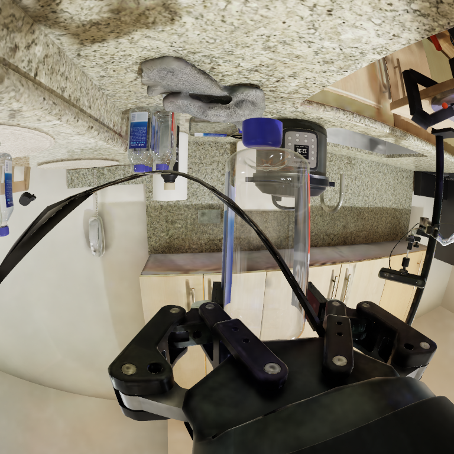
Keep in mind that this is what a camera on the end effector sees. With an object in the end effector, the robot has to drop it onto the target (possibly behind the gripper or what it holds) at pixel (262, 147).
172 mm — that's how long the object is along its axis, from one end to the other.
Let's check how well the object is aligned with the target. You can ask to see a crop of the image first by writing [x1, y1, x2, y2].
[190, 110, 380, 300]
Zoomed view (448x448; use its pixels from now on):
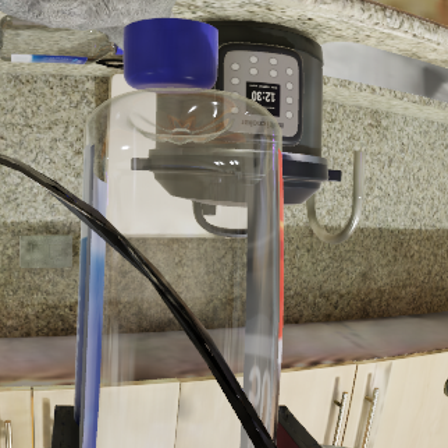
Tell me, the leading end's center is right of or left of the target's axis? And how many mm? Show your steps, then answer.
Leading end at [180, 115], target at [170, 89]
Gap along the axis ≈ 8.3 mm
Pushed straight on, it lands at [181, 91]
Its miss has a component of 10.7 px right
Scale that way ≈ 3.03 px/mm
Offset = 10.7 / 3.03 = 3.5 mm
=> right, 3.5 mm
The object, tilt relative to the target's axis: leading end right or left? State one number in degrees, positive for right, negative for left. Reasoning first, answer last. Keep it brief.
Leading end at [180, 115]
50 mm back along its center line: [179, 265]
If it were straight, that would be at [175, 263]
The difference has a component of 3.7 px right
At about 3.03 px/mm, that's 3.7 / 3.03 = 1.2 mm
Its tail end leans asin(1.2 / 50) = 1° that way, so its leading end points left
=> -1
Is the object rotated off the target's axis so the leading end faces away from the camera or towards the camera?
away
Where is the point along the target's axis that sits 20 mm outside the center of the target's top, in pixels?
[169, 149]
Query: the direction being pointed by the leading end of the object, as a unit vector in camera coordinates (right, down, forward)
[0.04, -1.00, 0.07]
